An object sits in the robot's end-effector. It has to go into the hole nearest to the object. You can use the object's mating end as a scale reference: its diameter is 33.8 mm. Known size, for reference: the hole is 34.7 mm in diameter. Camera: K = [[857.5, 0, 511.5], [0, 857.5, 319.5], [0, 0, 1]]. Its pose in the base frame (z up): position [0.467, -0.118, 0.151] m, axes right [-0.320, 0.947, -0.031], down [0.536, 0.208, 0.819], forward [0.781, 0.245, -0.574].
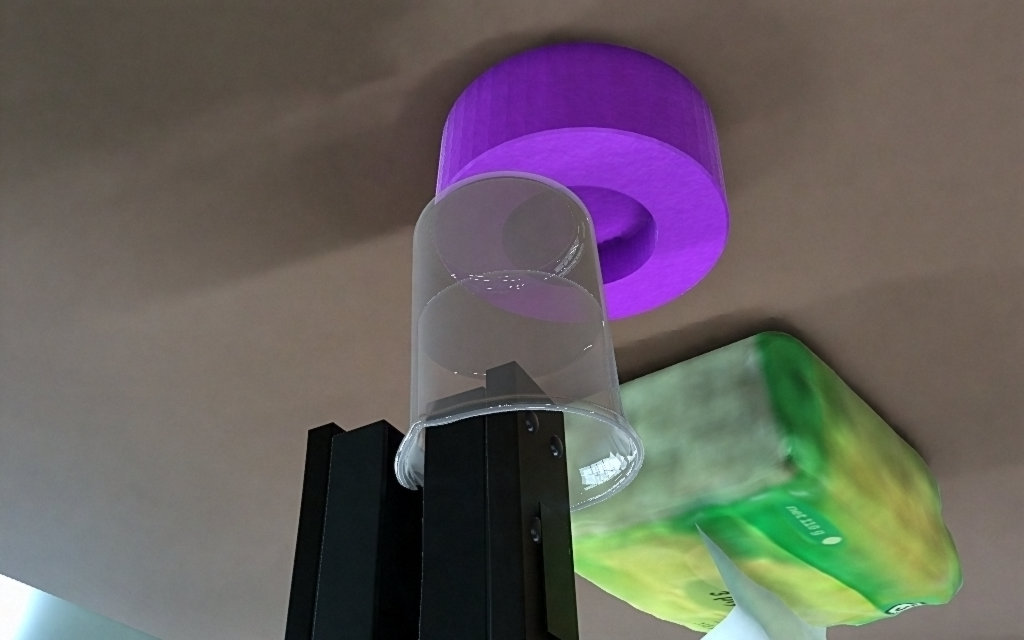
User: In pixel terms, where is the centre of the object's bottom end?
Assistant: (503, 228)
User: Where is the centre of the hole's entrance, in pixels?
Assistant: (579, 240)
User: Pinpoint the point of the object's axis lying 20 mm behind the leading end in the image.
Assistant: (509, 312)
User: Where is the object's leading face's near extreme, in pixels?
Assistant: (500, 165)
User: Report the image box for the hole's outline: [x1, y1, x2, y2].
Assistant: [501, 185, 657, 287]
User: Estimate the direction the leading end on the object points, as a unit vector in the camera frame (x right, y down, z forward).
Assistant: [-0.06, -0.80, 0.60]
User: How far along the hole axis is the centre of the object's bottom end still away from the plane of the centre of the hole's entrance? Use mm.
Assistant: 17.5 mm
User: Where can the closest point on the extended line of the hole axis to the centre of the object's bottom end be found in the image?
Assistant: (580, 303)
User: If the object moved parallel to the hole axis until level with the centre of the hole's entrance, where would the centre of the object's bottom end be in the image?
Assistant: (506, 162)
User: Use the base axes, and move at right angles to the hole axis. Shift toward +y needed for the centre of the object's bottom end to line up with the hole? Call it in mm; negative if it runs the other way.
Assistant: 22.8
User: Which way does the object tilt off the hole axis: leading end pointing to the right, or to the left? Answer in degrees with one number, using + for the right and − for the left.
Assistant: -5
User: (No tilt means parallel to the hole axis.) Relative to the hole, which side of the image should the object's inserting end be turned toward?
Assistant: Right
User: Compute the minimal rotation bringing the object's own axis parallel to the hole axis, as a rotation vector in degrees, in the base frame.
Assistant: [4, 3, 0]
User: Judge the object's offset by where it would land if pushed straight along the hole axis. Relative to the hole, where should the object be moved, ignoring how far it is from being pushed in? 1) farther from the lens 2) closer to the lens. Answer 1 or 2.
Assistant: 1
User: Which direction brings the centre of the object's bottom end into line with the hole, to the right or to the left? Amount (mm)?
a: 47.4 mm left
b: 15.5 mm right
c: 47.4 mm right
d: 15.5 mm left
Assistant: b
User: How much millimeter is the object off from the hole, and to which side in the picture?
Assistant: 15.5 mm to the left
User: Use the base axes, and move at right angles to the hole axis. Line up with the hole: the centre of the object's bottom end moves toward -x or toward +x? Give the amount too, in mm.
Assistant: +x, 17.2 mm
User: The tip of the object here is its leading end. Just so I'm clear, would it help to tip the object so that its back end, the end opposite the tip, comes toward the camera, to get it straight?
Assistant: No
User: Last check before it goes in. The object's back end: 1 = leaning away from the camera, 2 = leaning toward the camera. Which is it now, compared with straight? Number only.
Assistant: 2
